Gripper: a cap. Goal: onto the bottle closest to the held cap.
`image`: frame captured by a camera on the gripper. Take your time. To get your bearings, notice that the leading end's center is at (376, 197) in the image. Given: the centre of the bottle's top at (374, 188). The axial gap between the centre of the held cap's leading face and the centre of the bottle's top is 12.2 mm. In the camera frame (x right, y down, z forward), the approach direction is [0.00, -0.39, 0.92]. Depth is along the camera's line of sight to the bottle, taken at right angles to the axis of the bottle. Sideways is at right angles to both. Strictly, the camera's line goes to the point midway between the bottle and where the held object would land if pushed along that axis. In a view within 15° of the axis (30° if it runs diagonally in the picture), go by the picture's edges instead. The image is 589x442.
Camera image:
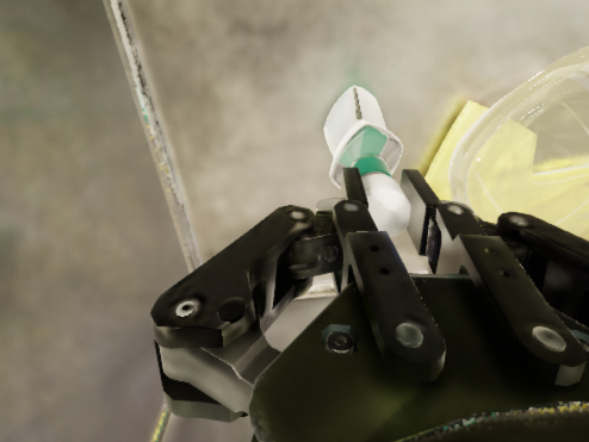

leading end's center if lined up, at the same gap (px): (378, 200)
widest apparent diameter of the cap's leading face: 50 px
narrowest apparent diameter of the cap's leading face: 45 px
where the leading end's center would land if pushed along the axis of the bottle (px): (372, 184)
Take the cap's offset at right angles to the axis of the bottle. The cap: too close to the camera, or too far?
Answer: Too close
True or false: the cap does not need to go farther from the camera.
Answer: False
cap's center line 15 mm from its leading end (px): (383, 211)
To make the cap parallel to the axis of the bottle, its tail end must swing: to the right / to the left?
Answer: left
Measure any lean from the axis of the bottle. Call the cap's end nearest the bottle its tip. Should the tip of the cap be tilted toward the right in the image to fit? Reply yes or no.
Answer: yes
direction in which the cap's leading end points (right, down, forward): [-0.01, -0.29, 0.96]
